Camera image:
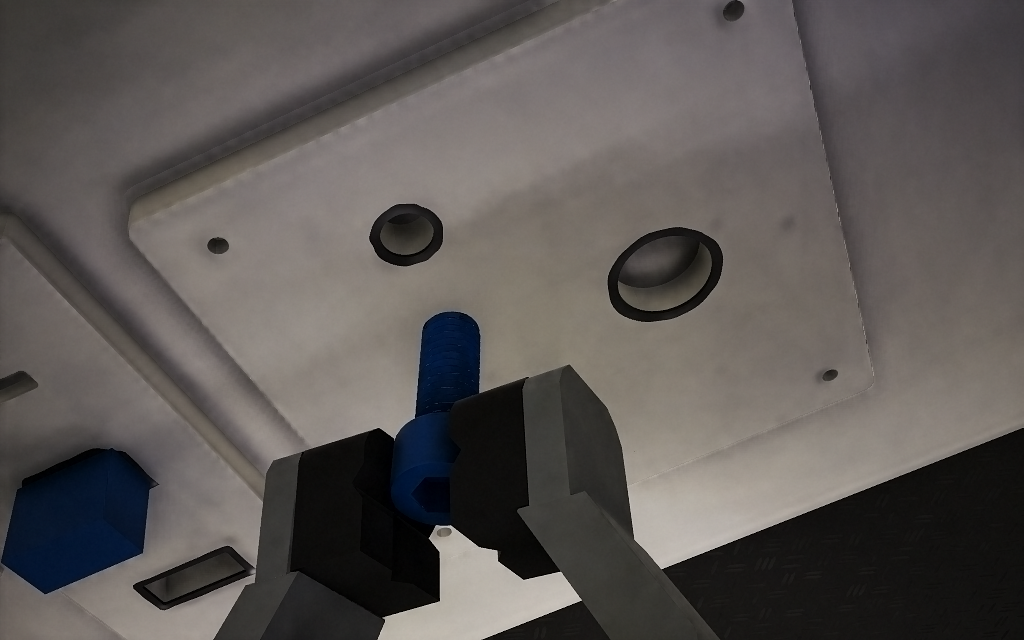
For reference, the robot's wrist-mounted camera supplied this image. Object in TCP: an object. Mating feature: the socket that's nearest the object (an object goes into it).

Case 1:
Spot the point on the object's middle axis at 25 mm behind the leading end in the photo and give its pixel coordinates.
[443, 475]

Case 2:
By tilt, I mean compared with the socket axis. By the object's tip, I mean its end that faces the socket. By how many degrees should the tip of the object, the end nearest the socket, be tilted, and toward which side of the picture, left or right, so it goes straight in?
10° to the left

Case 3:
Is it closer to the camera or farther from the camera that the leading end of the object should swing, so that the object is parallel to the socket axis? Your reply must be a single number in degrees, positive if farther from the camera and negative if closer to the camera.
1

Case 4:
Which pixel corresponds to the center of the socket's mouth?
[407, 235]

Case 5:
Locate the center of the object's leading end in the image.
[451, 332]

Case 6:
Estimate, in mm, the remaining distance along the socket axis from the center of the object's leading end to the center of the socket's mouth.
35 mm

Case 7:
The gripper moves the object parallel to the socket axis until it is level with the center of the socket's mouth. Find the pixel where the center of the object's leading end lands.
[421, 192]

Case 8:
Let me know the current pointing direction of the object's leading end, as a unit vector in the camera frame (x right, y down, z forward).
[-0.01, -0.69, 0.73]

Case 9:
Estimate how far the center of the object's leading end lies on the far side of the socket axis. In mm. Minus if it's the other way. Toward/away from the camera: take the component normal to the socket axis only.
-8

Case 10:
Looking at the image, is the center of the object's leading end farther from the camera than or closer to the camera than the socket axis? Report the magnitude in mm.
Closer, 8 mm

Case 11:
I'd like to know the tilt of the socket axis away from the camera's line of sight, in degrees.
36 degrees

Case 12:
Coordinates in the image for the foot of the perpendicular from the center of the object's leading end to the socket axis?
[433, 378]
